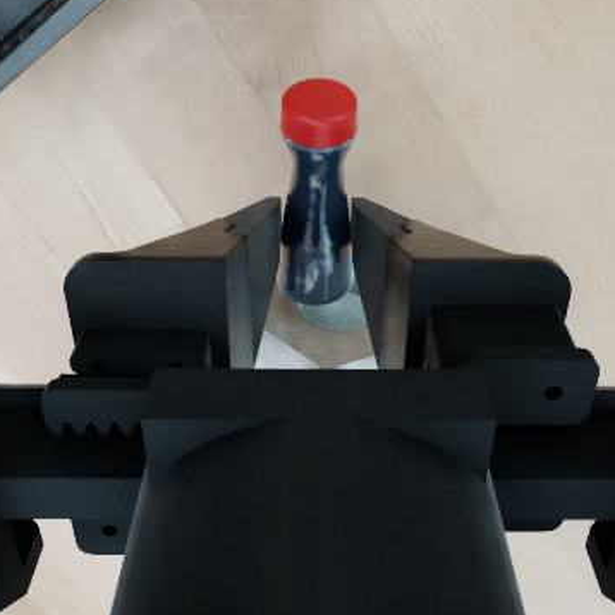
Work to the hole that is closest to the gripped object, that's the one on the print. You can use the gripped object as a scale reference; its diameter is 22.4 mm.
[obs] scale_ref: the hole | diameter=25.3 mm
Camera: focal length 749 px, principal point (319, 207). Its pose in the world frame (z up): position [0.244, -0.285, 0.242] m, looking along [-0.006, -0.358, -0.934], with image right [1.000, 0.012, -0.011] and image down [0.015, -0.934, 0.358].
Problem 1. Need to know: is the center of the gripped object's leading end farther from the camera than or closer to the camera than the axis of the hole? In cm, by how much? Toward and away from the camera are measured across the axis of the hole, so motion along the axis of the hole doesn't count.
0.25 cm farther
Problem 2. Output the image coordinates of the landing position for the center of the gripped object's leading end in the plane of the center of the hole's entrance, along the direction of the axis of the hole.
(314, 291)
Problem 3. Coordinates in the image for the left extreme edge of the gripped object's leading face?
(276, 275)
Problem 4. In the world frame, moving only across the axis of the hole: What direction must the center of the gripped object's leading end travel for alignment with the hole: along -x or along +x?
+x
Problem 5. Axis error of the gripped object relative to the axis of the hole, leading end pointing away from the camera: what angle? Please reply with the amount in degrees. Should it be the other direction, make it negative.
5
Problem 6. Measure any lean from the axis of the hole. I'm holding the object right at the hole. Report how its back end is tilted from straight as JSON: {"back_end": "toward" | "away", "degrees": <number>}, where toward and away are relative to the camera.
{"back_end": "toward", "degrees": 5}
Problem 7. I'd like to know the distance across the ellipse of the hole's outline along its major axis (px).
87
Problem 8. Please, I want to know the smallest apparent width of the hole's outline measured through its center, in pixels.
62
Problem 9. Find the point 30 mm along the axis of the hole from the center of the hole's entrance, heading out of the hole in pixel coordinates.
(342, 218)
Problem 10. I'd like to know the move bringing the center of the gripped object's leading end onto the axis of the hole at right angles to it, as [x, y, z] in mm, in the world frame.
[7.3, -0.8, 2.5]
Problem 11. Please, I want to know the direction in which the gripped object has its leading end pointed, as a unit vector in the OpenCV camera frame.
[-0.02, 0.72, 0.69]
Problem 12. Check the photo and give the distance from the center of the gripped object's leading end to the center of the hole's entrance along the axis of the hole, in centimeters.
0.58
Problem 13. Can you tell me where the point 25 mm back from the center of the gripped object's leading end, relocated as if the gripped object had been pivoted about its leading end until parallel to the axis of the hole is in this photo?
(315, 209)
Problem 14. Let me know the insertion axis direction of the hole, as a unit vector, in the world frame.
[0.00, -0.95, -0.30]
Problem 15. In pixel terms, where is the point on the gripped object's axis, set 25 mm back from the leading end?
(316, 214)
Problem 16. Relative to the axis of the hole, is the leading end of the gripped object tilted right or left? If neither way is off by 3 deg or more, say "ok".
ok
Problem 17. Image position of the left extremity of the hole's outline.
(296, 296)
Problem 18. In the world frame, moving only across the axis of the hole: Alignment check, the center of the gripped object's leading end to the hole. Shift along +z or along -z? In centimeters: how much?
0.25 cm +z
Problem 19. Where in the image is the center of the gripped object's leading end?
(315, 276)
